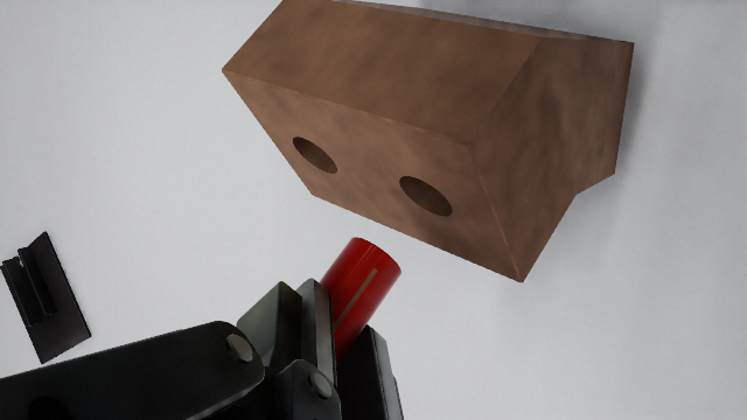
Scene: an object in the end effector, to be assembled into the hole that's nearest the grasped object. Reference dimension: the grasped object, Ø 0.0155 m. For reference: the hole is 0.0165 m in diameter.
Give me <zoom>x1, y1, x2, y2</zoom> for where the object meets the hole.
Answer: <zoom>310, 120, 550, 360</zoom>
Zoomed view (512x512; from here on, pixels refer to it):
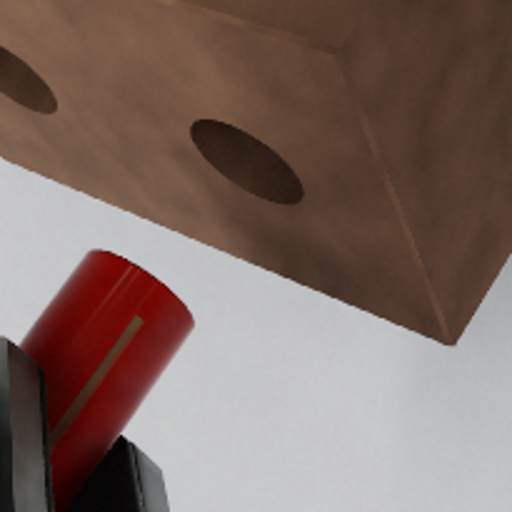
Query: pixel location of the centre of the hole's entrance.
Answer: (246, 162)
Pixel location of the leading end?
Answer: (141, 288)
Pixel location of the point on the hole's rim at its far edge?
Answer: (232, 182)
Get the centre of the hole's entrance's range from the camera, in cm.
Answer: 17.7 cm
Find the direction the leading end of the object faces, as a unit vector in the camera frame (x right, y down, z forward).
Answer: [0.56, -0.76, 0.32]
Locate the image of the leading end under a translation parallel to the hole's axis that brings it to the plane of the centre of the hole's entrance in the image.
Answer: (240, 147)
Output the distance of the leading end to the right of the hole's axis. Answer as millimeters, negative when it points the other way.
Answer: -1.6
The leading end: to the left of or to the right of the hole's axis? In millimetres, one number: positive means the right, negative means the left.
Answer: -1.6
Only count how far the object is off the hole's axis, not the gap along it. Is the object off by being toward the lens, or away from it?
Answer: Toward the lens, 3.1 mm.
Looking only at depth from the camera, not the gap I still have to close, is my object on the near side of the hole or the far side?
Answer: It's on the near side.
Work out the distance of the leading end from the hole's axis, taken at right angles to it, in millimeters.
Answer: 3.5 mm
